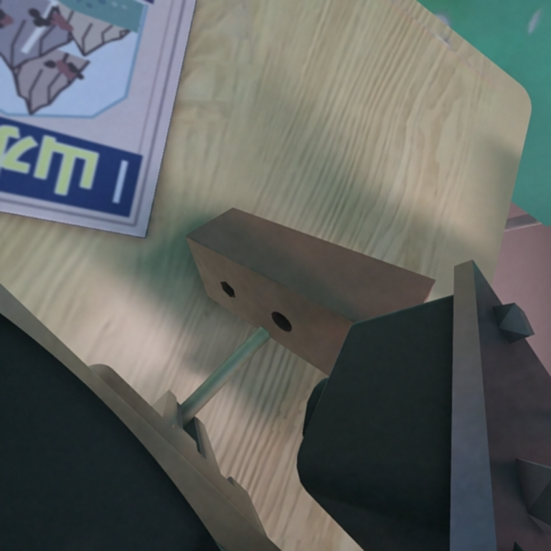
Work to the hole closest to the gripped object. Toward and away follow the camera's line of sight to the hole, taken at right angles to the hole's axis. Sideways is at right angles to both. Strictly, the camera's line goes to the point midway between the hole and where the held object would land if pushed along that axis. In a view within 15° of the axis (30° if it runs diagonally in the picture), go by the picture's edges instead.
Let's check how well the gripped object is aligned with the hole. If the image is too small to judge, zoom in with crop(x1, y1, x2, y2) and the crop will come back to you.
crop(200, 280, 320, 400)
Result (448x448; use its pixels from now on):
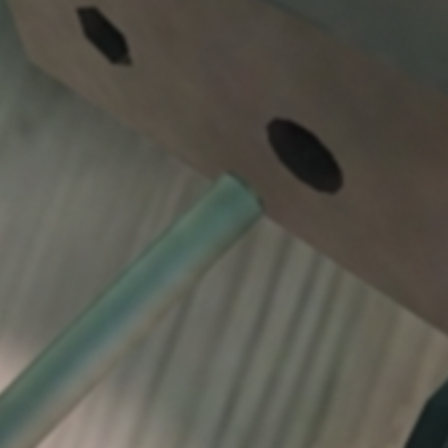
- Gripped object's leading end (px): (247, 189)
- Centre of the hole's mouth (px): (304, 156)
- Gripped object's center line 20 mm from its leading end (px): (109, 327)
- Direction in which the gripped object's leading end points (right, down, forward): [0.69, -0.64, 0.33]
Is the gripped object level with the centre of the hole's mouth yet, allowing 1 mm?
No
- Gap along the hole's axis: 7.8 mm
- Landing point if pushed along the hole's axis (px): (292, 143)
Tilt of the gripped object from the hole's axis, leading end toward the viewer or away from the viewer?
Toward
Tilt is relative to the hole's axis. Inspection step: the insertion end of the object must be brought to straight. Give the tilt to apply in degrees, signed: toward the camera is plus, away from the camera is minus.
-13°
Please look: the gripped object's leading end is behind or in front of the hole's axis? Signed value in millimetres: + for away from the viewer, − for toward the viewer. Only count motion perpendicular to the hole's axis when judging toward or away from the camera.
-0.4
